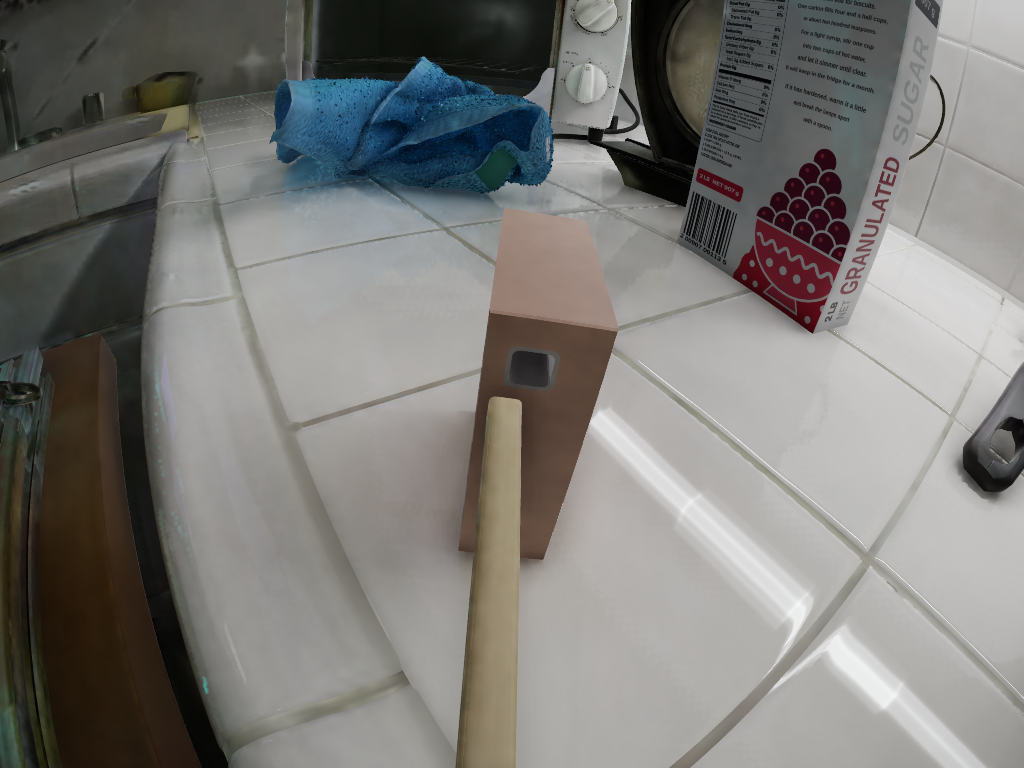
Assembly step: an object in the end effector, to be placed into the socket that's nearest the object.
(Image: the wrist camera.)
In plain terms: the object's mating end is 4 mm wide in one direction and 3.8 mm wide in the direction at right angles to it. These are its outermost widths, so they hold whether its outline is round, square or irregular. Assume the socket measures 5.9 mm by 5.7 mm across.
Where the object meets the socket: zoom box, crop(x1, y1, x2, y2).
crop(280, 210, 680, 610)
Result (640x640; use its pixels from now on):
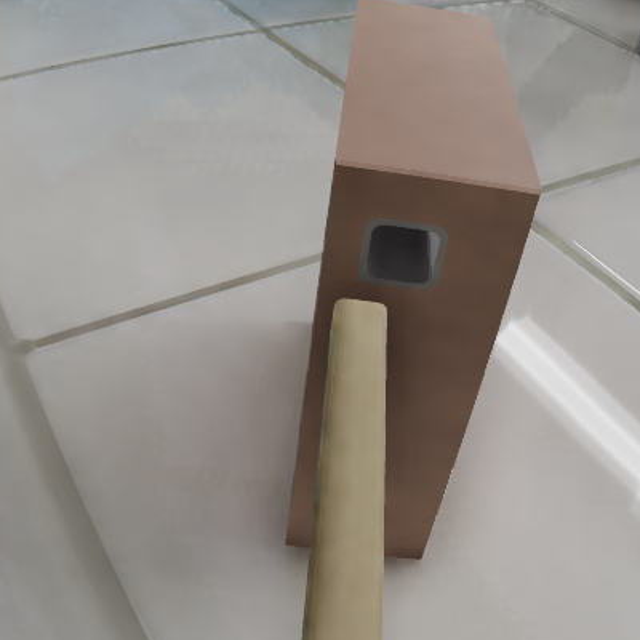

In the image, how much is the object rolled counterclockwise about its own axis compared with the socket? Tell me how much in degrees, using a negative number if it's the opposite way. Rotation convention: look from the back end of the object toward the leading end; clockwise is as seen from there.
-0.4

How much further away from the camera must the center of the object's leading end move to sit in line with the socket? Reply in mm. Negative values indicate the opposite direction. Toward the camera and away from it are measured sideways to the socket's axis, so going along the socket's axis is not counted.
2

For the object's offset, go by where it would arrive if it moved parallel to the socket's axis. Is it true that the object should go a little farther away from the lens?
Yes

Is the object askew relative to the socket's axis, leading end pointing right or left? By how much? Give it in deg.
left, 0.3°

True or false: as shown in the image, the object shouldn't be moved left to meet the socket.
True

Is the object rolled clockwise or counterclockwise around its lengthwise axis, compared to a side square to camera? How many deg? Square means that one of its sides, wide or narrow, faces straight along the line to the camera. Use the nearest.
clockwise, 5.6°

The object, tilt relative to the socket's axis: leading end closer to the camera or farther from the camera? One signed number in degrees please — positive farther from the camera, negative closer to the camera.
-0.8
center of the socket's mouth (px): x=402, y=255
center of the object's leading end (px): x=358, y=319
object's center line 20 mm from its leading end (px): x=345, y=549
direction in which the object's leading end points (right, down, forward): [0.02, -0.61, 0.79]
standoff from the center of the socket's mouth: 12 mm
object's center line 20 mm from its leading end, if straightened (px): x=343, y=546
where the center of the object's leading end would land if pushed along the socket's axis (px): x=364, y=230
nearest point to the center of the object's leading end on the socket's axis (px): x=402, y=346
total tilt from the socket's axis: 0.8°
